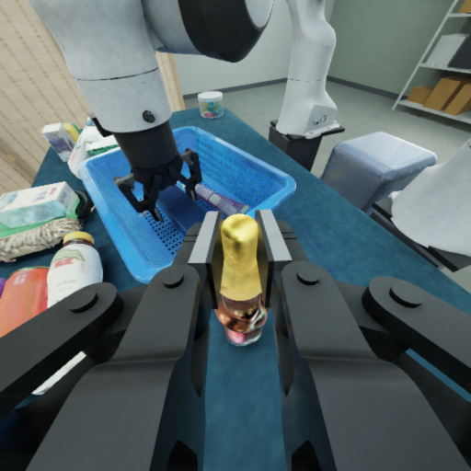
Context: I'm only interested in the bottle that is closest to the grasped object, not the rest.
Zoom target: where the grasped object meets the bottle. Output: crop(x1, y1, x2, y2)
crop(110, 180, 290, 360)
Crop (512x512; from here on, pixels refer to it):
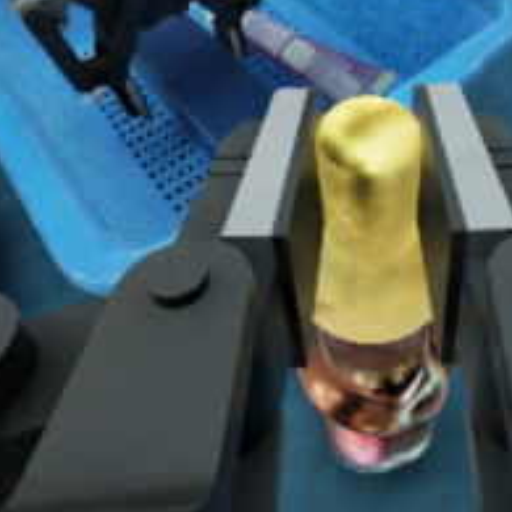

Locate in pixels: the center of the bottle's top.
(372, 306)

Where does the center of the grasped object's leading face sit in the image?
(370, 263)

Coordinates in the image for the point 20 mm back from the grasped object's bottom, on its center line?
(370, 218)

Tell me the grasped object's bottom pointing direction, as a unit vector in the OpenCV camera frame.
[0.03, 0.60, 0.80]

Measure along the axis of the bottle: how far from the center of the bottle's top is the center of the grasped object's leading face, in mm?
38.7 mm

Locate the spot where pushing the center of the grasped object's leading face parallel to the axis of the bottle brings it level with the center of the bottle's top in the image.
(372, 323)

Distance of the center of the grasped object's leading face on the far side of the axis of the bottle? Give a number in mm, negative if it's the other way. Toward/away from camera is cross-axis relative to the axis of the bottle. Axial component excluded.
-4.9

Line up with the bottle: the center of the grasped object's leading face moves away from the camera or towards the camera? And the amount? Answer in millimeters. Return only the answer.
4.9 mm away

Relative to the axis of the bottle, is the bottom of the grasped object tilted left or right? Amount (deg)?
0°

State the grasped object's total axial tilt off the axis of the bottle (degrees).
0
